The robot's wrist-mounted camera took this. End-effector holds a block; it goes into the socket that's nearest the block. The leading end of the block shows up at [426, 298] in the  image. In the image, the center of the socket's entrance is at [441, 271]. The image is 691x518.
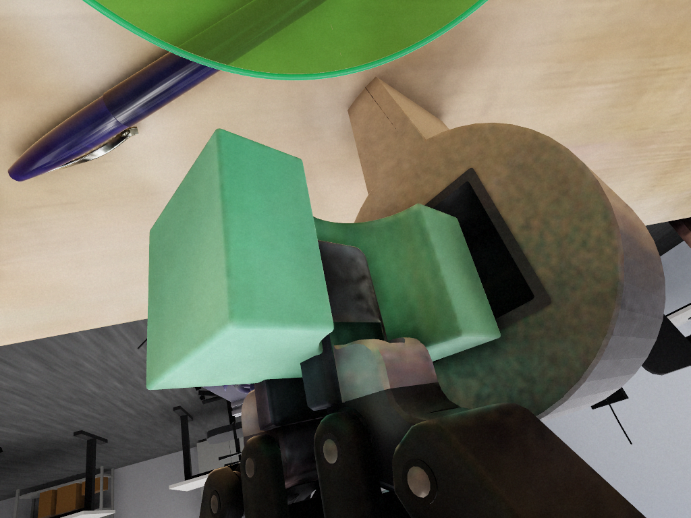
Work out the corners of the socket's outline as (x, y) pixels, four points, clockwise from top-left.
[376, 253], [467, 179], [535, 297], [416, 361]

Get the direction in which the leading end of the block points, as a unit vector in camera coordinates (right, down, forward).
[0.74, 0.15, 0.65]

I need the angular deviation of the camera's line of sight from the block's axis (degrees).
37°

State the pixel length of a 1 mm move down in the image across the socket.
3.3

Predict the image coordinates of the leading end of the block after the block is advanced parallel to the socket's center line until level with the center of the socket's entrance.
[430, 298]

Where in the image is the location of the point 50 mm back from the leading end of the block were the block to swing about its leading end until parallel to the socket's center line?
[292, 278]

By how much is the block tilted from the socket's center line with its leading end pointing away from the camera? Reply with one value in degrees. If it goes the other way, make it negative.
-1

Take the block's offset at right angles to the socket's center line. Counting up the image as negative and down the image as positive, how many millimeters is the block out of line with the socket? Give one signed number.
+8.8 mm

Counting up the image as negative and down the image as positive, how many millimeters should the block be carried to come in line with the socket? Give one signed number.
-8.8 mm

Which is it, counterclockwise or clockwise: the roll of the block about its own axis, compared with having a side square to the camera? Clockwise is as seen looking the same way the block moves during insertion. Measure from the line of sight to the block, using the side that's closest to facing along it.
Counterclockwise

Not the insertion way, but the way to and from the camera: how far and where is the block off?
2.1 mm too far from the camera

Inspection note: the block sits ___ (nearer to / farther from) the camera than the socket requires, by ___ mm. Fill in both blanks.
Farther from, 2.1 mm

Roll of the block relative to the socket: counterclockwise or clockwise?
Clockwise

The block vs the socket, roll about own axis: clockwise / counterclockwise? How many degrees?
Clockwise, 6°

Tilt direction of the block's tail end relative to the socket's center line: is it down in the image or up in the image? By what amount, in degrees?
0°

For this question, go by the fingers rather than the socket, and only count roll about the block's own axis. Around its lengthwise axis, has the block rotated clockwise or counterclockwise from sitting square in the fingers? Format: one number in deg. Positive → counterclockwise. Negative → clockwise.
0
